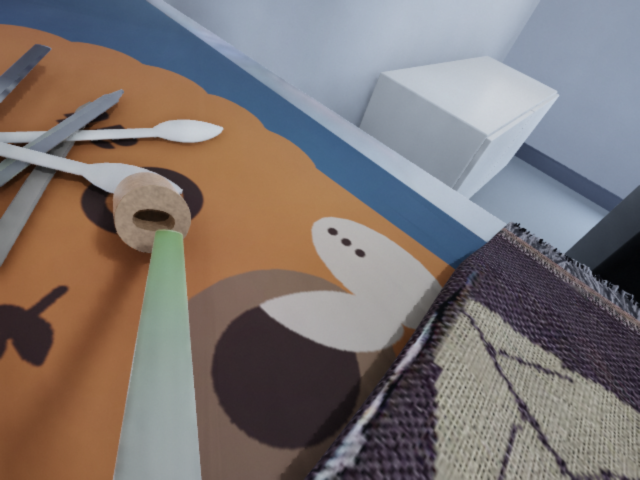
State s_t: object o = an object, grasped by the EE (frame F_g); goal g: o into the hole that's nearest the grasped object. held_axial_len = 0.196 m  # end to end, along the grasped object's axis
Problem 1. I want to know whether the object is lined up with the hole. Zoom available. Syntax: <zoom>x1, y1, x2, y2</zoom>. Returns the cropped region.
<zoom>90, 160, 210, 280</zoom>
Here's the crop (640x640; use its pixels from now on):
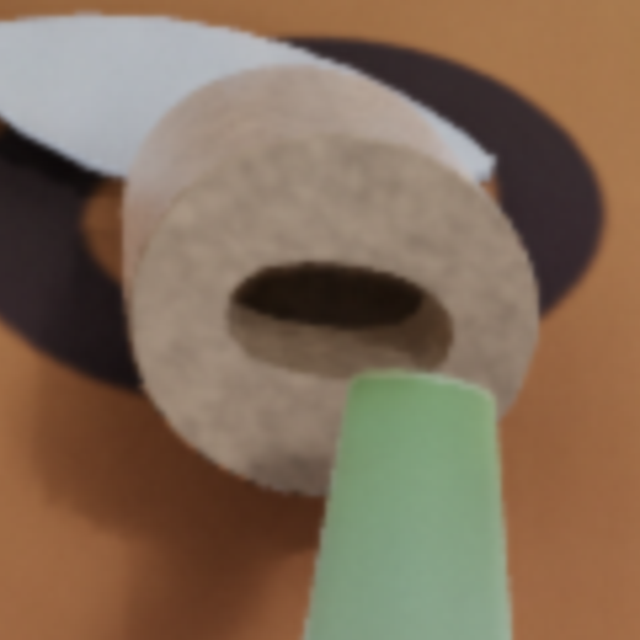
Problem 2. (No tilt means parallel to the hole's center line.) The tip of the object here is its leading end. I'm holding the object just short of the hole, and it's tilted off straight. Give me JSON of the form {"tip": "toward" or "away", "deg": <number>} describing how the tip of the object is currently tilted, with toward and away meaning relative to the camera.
{"tip": "away", "deg": 4}
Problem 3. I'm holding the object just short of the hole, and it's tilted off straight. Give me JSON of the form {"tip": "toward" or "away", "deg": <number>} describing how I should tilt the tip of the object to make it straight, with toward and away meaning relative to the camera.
{"tip": "toward", "deg": 4}
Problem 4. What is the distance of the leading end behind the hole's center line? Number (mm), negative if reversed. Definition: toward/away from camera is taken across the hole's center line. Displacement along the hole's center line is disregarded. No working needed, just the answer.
+1
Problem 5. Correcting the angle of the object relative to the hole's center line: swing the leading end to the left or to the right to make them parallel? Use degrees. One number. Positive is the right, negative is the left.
-7
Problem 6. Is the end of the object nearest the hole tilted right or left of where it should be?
right
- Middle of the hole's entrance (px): (343, 322)
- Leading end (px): (423, 390)
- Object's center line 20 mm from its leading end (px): (422, 494)
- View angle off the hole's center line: 16°
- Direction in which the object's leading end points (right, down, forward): [-0.37, -0.29, 0.88]
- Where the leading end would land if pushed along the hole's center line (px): (388, 318)
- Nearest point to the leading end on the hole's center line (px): (373, 396)
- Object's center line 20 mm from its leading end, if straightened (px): (474, 498)
